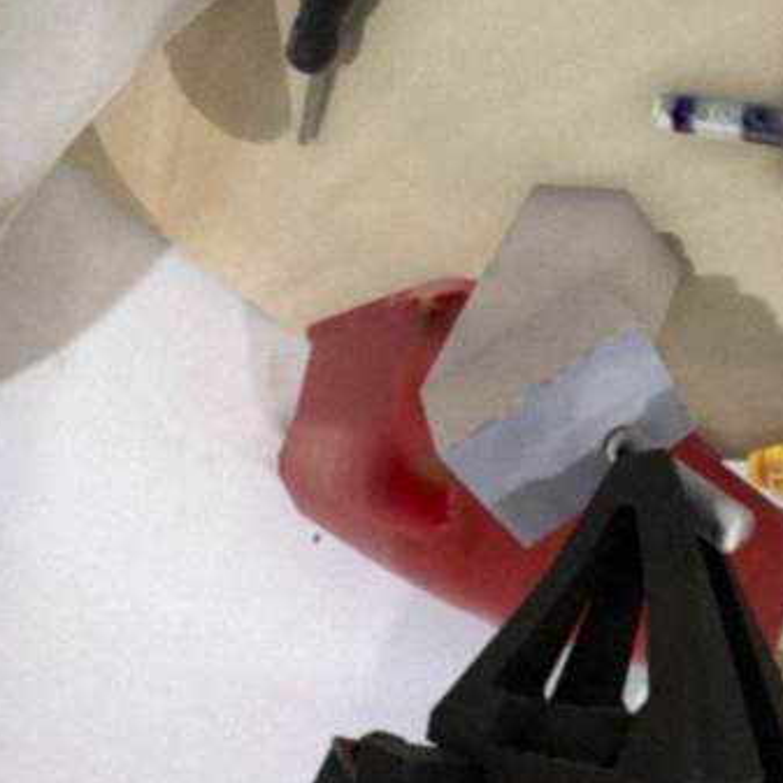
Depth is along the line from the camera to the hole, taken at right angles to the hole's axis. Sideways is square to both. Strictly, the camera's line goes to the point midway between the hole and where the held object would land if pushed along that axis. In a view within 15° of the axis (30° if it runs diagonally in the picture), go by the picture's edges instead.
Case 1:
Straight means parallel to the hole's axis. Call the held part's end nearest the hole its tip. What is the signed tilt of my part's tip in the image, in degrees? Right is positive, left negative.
-10°
